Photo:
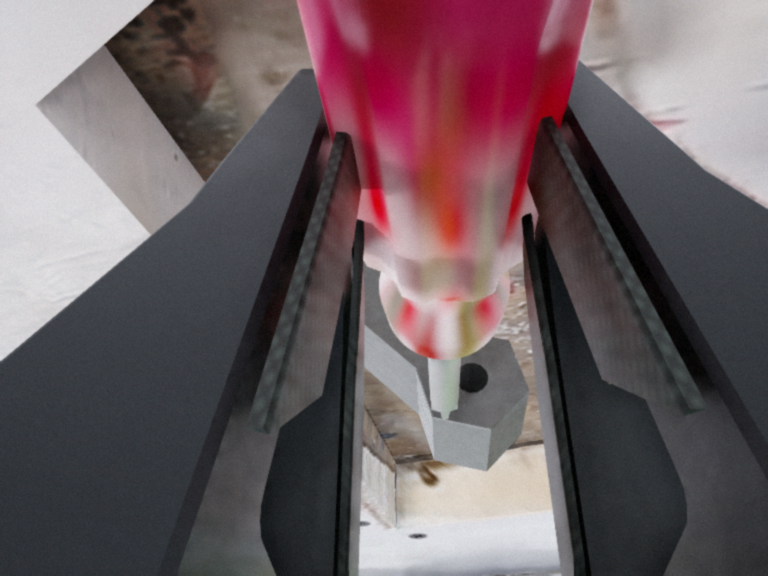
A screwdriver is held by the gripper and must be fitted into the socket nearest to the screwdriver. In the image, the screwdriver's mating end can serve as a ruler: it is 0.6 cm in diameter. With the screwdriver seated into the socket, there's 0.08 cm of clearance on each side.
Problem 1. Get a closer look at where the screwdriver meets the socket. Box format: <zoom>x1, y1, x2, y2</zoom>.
<zoom>340, 300, 530, 490</zoom>
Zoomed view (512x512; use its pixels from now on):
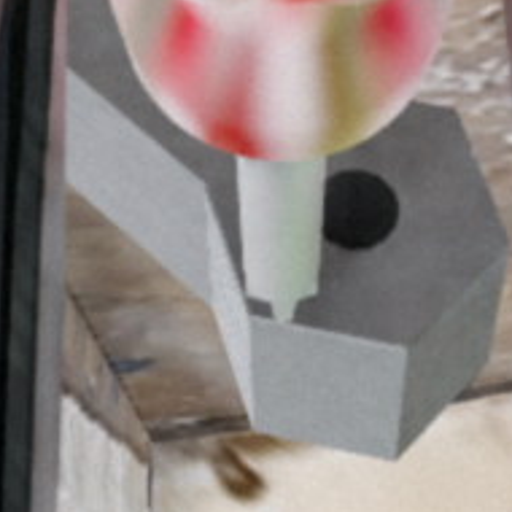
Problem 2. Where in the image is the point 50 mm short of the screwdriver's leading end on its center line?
[282, 129]
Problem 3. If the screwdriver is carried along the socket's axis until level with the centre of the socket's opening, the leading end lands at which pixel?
[281, 303]
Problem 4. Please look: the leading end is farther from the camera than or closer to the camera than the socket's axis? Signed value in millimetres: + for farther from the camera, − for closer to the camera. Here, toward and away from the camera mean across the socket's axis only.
-8.9
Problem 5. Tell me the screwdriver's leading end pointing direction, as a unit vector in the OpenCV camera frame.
[0.06, 0.34, 0.94]
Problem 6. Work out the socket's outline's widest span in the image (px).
88 px
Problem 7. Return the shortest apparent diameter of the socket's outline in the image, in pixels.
79 px
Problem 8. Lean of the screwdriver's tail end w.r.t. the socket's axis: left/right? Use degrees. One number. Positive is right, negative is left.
1
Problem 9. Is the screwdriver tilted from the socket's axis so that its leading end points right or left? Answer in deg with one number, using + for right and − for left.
-1
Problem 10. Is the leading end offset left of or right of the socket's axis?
left
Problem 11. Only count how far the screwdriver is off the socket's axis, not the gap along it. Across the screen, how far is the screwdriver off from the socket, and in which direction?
6.1 mm to the left
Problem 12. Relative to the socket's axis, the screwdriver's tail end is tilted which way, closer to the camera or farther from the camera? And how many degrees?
closer, 11°
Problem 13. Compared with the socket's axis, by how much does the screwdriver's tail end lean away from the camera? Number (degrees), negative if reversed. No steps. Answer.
-11
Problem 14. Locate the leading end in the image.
[281, 296]
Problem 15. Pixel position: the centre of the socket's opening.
[354, 209]
